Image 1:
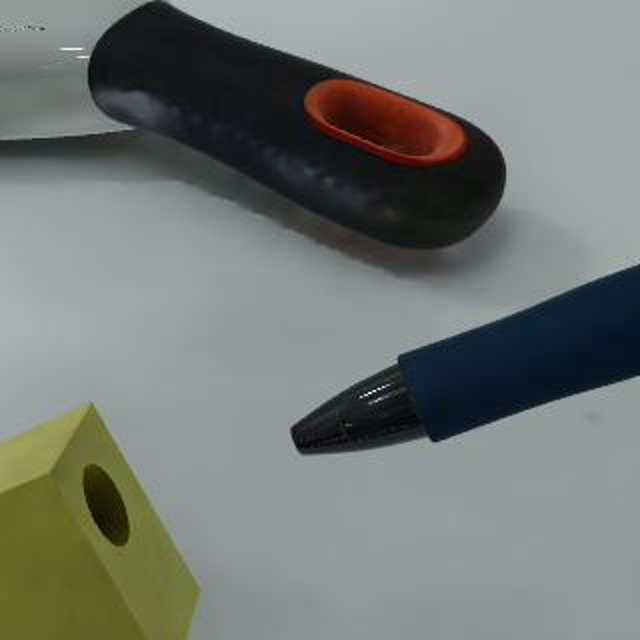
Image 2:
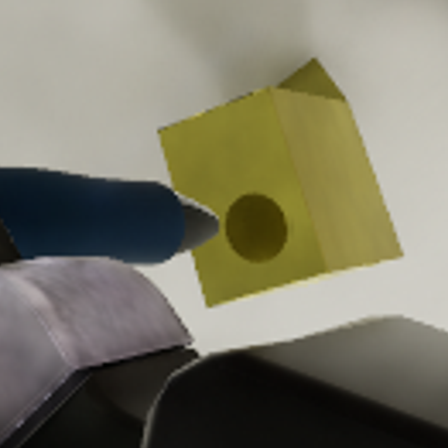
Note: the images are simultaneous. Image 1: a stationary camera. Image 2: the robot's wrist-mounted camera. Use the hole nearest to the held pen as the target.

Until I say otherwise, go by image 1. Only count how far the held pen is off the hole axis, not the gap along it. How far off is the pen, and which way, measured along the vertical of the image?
2 mm toward the bottom

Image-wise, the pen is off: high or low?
Low

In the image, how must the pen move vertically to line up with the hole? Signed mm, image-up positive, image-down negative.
+2 mm

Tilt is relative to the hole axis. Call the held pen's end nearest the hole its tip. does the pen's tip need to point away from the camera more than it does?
yes

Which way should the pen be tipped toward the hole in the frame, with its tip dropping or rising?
dropping

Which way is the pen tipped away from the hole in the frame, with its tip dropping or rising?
rising

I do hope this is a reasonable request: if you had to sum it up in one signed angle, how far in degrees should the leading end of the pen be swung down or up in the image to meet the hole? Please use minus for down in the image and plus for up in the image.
-3°

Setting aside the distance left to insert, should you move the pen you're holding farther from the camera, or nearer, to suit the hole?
Farther

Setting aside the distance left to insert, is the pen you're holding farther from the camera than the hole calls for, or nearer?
Nearer
